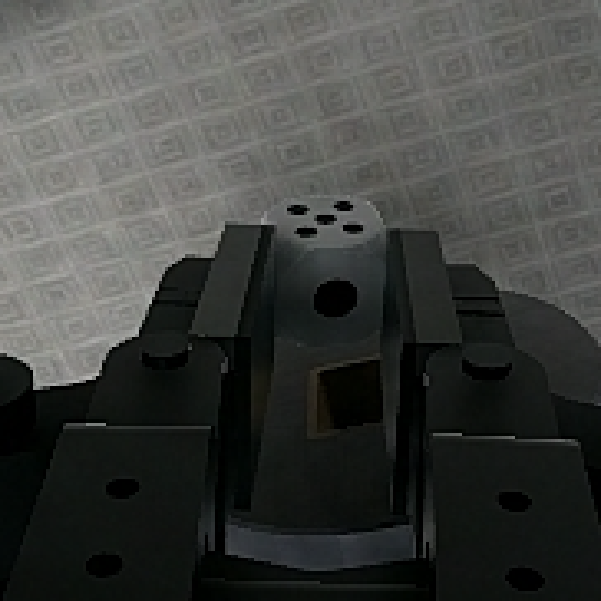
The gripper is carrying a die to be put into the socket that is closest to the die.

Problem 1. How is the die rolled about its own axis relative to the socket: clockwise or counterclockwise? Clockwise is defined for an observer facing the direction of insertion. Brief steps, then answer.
Across its leading end, its midline runs from (267, 323) to (377, 313)
Matched to the socket, that would run from (267, 317) to (379, 318)
So it's rolled about 11° counterclockwise
=> Counterclockwise
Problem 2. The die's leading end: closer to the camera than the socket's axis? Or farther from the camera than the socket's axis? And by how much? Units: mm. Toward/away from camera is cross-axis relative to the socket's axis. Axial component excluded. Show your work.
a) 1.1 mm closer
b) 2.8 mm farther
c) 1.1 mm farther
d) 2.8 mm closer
Leading end at (323, 318), socket at (378, 388)
Gap along the axis ≈ 12.0 mm
Pushed straight in, it lands at (341, 388)
Its miss has a component of 9.2 px farther from the camera
Scale that way ≈ 3.3 px/mm
Offset = 9.2 / 3.3 = 2.8 mm
=> b
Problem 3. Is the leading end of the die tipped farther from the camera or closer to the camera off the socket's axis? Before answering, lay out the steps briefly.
If it were straight, the die would be seen about 65° from end-on
It's seen about 57° from end-on
Its tail end leans 65 - 57 = 8° closer to the camera, so its leading end points farther from the camera
=> Farther
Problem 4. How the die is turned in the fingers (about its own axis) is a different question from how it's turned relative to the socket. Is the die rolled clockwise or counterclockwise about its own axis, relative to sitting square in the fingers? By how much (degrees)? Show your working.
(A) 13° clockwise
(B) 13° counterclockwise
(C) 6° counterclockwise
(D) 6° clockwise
Across its leading end, its midline runs from (267, 323) to (377, 313)
Square in the fingers, that would run from (267, 316) to (379, 319)
So it's rolled about 13° counterclockwise
=> B
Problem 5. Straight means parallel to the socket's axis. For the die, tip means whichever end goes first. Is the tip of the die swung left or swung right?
It's swung left.
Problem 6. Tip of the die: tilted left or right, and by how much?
Left by 14°
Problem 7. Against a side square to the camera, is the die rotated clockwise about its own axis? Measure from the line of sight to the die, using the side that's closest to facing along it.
No
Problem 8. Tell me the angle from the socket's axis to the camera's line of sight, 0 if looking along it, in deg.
61
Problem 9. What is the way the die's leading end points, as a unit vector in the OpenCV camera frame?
[-0.02, 0.87, 0.49]
